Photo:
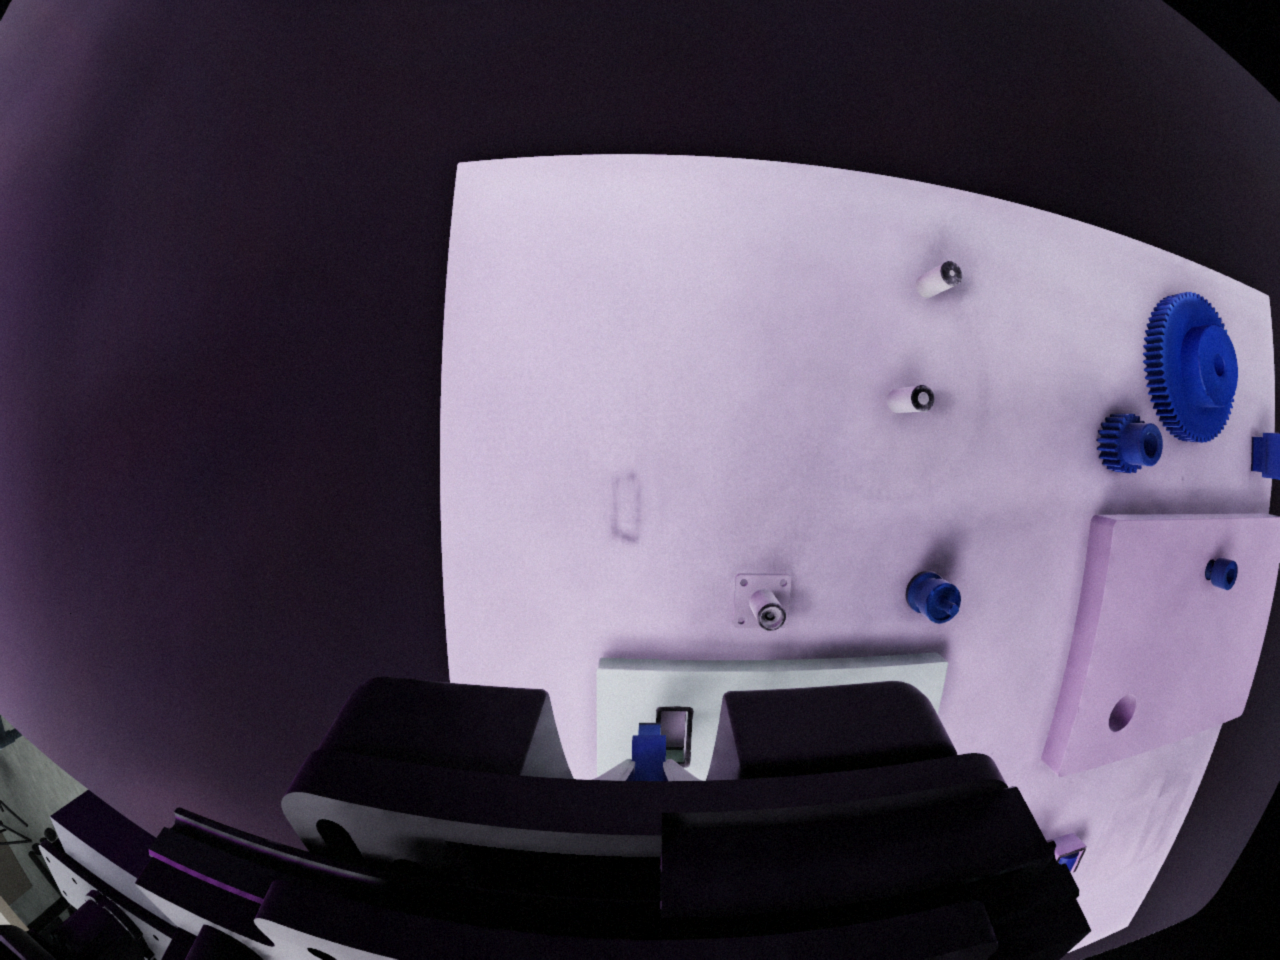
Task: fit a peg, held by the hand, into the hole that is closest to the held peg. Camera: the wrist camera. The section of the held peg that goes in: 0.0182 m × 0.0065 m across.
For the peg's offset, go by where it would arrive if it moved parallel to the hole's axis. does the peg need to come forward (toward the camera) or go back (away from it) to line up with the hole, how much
back, 3 mm

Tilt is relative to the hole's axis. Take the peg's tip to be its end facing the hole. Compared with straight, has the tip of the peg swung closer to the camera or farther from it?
closer

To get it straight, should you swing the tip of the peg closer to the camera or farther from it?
farther

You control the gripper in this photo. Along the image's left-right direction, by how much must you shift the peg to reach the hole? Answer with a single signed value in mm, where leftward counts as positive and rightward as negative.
-7 mm

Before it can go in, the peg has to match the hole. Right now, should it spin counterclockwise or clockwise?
clockwise

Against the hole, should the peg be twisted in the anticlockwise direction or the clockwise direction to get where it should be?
clockwise

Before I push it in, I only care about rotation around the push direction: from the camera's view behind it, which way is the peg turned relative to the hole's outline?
Counterclockwise
